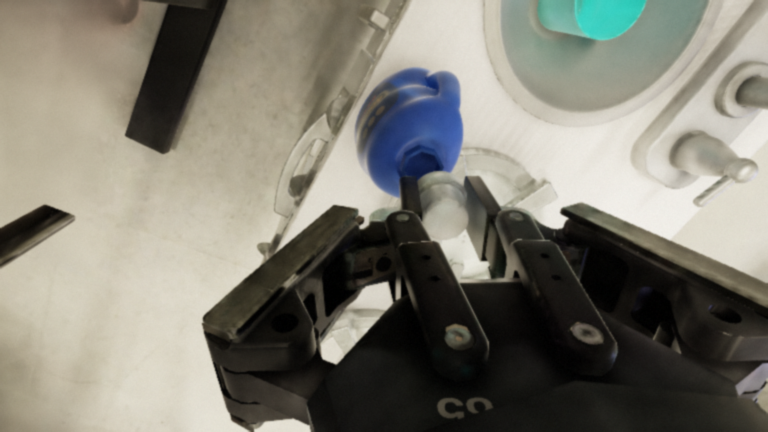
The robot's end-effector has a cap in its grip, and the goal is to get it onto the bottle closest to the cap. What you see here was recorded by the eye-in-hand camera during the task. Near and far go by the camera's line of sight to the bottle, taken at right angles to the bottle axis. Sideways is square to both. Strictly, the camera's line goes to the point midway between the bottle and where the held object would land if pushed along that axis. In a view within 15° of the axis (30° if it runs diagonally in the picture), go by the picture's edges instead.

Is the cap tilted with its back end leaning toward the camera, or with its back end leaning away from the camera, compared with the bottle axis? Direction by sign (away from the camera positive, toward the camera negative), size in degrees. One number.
3
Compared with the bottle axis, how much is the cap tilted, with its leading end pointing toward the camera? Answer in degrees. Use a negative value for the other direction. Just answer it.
3
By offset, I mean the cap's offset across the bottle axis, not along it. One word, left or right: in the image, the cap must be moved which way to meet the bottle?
left
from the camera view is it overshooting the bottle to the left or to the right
to the right
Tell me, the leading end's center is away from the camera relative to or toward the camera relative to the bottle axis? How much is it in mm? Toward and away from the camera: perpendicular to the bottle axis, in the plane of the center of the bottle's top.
Away, 13 mm
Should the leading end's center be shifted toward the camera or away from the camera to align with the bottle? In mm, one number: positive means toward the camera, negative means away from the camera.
13
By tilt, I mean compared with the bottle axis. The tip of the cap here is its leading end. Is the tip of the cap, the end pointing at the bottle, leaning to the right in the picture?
Yes
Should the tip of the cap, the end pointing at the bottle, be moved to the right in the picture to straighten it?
No
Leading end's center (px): (437, 194)
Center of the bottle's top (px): (422, 169)
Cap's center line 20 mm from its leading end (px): (444, 217)
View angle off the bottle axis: 22°
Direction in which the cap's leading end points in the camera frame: [-0.02, -0.52, 0.85]
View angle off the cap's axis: 30°
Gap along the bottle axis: 5 mm
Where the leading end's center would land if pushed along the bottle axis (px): (435, 190)
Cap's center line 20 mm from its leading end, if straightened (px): (447, 213)
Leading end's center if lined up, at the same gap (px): (424, 173)
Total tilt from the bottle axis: 6°
